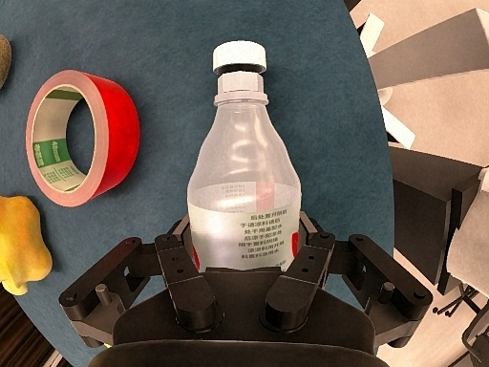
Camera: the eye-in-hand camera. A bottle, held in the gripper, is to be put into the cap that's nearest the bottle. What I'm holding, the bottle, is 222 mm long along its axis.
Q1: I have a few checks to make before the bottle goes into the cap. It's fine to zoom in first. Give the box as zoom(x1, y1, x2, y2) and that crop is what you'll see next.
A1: zoom(160, 40, 330, 210)
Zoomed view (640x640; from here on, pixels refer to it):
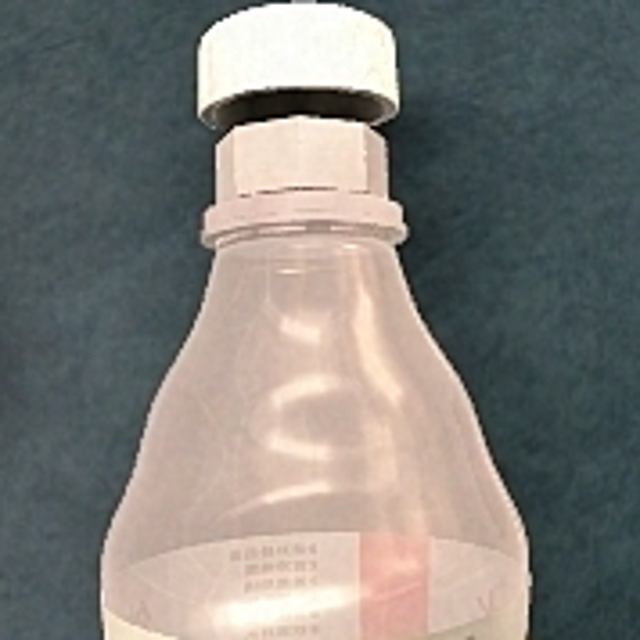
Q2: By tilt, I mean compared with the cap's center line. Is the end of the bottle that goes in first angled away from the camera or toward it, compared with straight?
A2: away
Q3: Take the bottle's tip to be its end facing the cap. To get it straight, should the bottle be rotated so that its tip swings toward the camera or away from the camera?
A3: Toward the camera
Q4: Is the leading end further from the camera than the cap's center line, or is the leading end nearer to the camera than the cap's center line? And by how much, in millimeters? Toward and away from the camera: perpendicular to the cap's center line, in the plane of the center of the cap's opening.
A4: Hard to tell from this view: probably between 9.0 mm nearer and 1.0 mm further. I'd look again from closer, or from another side.
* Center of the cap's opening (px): (299, 113)
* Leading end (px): (300, 141)
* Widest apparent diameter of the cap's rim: 174 px
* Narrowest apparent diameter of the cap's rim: 45 px
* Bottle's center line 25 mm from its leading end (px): (305, 295)
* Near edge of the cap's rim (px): (298, 88)
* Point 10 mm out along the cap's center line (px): (301, 171)
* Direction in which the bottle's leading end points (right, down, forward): [-0.03, -0.98, -0.21]
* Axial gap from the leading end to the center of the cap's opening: 5.5 mm
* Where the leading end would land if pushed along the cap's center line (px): (299, 108)
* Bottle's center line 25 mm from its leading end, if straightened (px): (305, 295)
